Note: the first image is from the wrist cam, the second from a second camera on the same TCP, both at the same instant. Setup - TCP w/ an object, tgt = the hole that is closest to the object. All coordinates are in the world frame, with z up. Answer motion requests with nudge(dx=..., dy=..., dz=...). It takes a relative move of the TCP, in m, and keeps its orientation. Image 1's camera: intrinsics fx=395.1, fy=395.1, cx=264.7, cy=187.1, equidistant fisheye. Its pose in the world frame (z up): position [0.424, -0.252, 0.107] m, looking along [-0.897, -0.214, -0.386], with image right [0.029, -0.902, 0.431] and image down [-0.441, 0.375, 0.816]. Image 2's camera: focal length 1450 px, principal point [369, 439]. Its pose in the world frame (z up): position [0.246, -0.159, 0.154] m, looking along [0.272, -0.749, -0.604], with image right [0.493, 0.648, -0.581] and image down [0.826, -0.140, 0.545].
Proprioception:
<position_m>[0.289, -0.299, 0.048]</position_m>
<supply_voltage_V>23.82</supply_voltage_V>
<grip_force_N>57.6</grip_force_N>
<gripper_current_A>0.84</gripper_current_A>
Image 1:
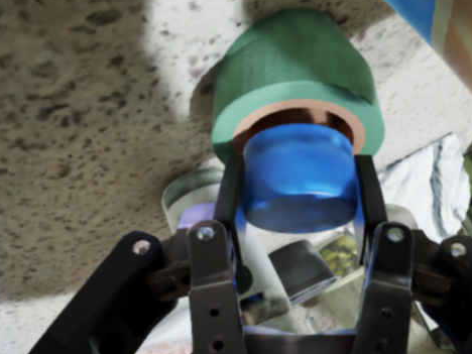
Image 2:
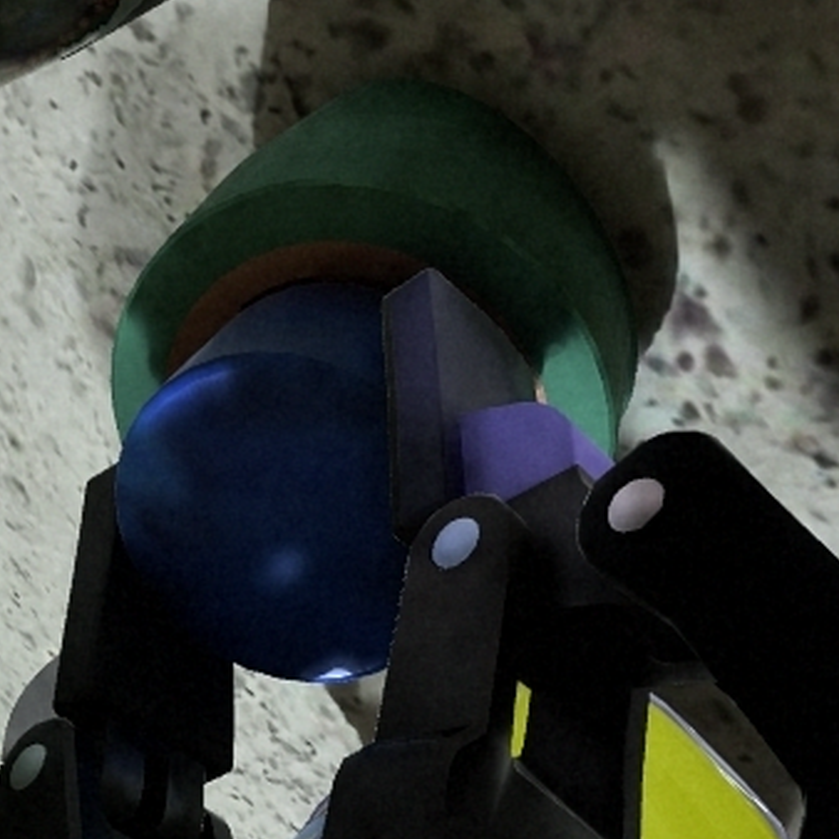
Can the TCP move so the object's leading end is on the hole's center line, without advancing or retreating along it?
nudge(dx=0.000, dy=0.000, dz=0.000)
